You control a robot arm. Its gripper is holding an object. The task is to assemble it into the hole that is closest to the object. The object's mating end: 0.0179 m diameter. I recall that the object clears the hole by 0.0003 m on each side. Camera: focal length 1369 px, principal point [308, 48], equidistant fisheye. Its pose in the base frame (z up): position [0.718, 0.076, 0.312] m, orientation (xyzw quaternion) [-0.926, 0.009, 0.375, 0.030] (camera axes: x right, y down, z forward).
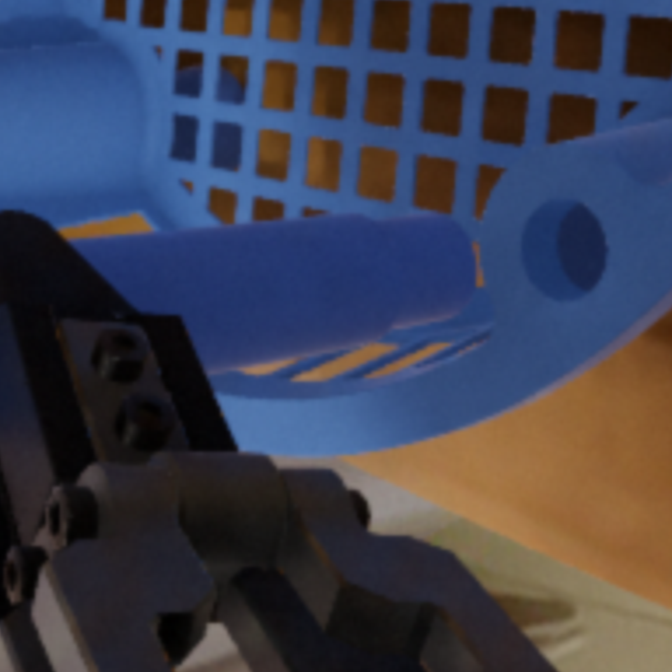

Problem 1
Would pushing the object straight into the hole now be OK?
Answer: No. Tilt the object's back end 4° to the near side, pivoting on its leading end. Move the object 5.1 mm to the near side. Then guide it straight in.
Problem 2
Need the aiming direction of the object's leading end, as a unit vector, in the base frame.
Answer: [0.07, 0.04, -1.00]
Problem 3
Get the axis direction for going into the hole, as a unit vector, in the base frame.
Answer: [0.00, 0.00, -1.00]
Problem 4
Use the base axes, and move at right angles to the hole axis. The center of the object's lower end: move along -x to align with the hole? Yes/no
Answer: no
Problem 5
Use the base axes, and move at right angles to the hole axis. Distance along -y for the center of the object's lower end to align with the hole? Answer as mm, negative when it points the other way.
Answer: -0.9
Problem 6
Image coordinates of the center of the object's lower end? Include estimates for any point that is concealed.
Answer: [440, 265]
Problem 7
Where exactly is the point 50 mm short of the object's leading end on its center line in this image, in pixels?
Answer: [203, 300]
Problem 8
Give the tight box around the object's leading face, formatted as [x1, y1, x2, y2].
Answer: [402, 212, 481, 318]
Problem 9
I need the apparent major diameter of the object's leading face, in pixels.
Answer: 107 px
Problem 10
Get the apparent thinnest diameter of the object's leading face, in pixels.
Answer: 78 px
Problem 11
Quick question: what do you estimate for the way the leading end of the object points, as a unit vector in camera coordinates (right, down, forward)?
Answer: [0.74, 0.01, 0.67]
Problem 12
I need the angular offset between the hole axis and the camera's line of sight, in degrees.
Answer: 34°
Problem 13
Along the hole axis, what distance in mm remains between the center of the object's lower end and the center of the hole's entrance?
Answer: 29.5 mm
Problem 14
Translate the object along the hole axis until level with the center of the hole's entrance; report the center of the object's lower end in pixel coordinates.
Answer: [540, 253]
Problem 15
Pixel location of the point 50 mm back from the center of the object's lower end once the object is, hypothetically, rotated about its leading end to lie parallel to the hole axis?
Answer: [218, 289]
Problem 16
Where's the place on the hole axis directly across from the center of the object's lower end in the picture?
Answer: [464, 261]
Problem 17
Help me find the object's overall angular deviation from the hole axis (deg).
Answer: 4°
